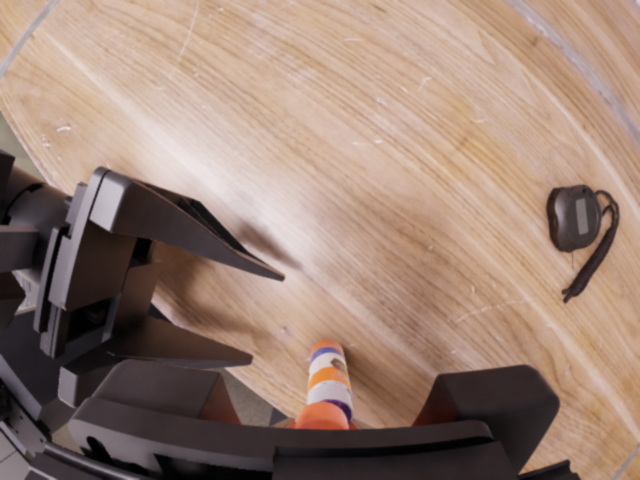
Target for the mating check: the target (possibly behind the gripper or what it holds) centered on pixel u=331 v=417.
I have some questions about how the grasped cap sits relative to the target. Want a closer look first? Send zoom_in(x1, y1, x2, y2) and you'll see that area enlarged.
zoom_in(250, 350, 380, 480)
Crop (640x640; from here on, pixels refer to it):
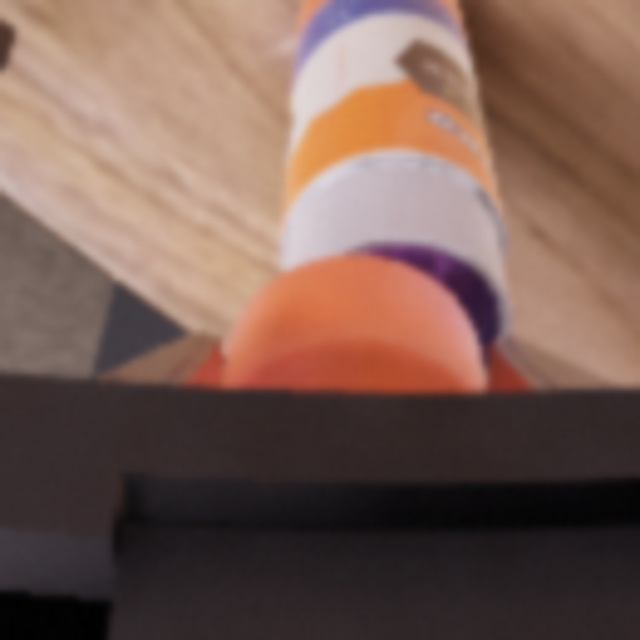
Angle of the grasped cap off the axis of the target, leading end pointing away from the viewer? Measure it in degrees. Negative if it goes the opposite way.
9.9
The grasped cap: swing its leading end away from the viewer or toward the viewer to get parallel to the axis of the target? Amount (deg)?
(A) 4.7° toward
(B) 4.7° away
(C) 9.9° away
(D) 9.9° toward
D
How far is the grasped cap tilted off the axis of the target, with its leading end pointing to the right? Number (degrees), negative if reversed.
0.0
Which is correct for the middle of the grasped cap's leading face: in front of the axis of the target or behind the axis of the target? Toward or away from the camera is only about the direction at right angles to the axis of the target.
Behind
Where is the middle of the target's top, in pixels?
x=399, y=332
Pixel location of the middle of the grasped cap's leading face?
x=352, y=368
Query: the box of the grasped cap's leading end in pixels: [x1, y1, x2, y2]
[225, 254, 480, 476]
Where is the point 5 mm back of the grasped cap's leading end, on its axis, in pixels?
x=352, y=387
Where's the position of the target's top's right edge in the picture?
x=512, y=326
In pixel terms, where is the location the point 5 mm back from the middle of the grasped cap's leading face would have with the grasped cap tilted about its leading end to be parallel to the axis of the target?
x=353, y=393
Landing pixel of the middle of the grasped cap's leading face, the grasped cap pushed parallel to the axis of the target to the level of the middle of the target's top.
x=352, y=344
